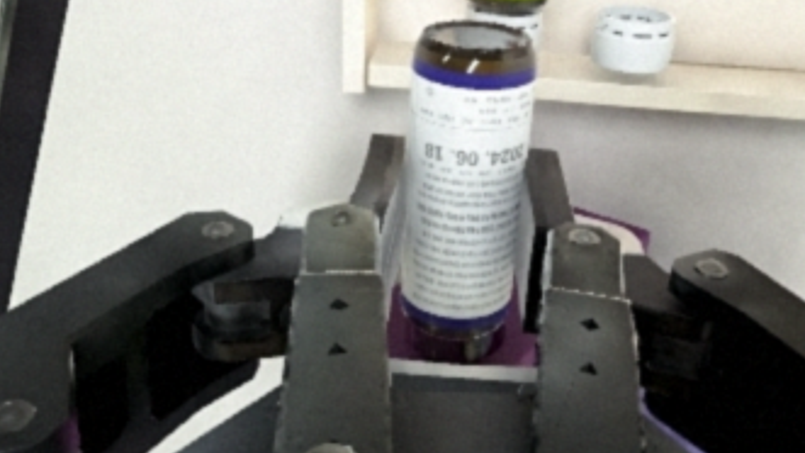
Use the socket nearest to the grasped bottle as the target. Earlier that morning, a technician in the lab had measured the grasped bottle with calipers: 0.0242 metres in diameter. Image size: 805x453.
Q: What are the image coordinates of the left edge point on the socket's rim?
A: (400, 325)
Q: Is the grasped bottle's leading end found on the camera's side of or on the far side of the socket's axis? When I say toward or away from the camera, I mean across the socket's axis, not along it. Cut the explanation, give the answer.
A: Camera's side
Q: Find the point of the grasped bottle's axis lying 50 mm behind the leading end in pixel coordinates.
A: (468, 132)
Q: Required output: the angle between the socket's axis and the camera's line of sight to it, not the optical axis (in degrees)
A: 55°
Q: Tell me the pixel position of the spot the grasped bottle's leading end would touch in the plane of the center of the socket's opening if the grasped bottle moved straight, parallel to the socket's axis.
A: (450, 351)
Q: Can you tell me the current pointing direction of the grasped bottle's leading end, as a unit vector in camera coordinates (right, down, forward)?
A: [-0.06, 0.90, 0.44]
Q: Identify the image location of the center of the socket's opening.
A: (453, 329)
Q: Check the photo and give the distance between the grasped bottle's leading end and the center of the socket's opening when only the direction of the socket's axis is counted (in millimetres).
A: 3.7 mm
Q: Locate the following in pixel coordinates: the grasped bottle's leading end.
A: (451, 338)
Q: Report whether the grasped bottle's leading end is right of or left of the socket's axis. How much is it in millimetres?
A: Left, 0.4 mm
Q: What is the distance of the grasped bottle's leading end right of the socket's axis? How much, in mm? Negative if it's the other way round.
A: -0.4
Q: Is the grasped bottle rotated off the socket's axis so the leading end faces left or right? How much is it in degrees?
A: Left, 1°
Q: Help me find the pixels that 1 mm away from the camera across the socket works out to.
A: 2.5
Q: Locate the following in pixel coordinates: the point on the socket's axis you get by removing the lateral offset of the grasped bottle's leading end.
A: (454, 316)
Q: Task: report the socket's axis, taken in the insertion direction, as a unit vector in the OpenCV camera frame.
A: [-0.05, 0.90, 0.43]
